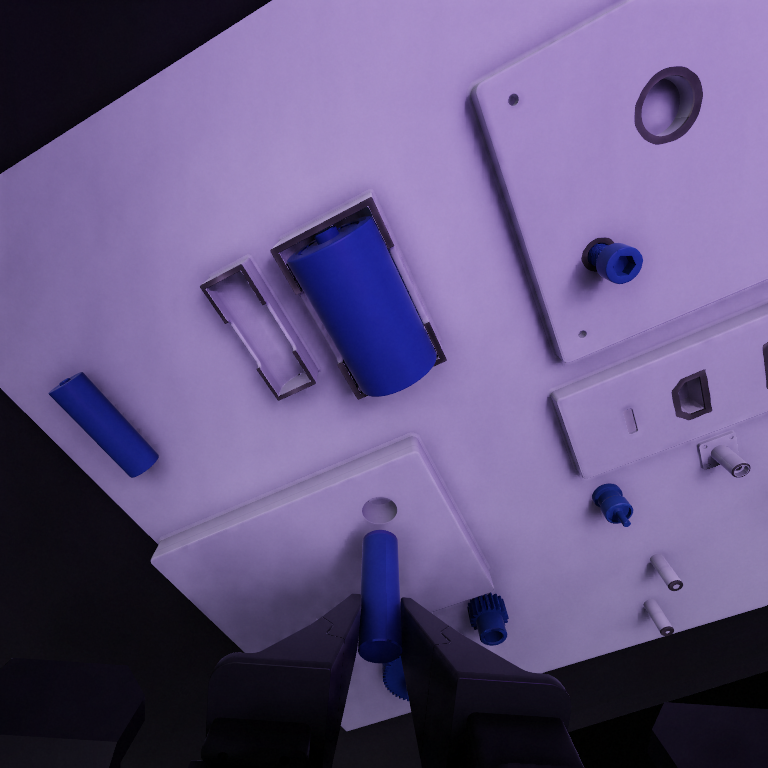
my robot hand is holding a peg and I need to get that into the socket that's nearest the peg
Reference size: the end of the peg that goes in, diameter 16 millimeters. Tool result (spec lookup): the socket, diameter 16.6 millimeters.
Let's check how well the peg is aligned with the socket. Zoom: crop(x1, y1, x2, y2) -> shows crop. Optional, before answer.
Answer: crop(260, 430, 520, 690)
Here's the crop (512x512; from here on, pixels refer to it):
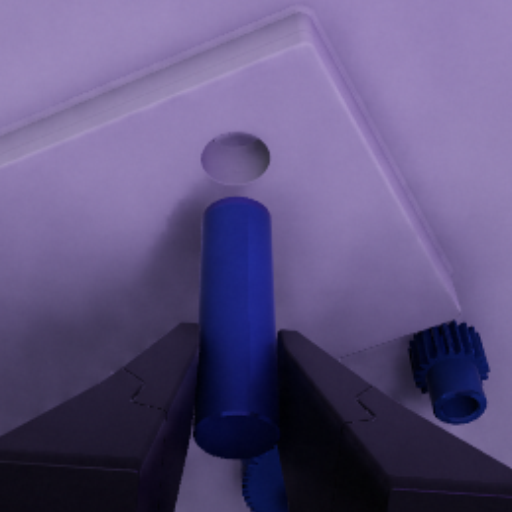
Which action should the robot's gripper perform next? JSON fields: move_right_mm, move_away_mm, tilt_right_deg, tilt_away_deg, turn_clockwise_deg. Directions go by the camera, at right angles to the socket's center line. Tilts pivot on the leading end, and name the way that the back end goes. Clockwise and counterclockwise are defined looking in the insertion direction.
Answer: {"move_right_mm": 0.2, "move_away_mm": -2.8, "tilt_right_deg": 2, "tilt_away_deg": -4, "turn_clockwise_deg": 0}
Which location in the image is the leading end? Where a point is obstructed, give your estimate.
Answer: x=236, y=218
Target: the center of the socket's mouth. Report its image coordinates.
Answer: x=235, y=159
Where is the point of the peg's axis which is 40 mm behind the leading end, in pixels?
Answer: x=236, y=388
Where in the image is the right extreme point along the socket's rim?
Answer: x=270, y=158
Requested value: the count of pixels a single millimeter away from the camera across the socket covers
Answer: 3.1
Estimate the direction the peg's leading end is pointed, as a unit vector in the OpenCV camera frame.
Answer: [-0.01, -0.52, 0.86]
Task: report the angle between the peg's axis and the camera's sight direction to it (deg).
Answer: 50.3°
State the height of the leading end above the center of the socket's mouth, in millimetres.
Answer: 16.1 mm
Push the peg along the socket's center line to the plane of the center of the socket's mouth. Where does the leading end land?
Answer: x=235, y=168
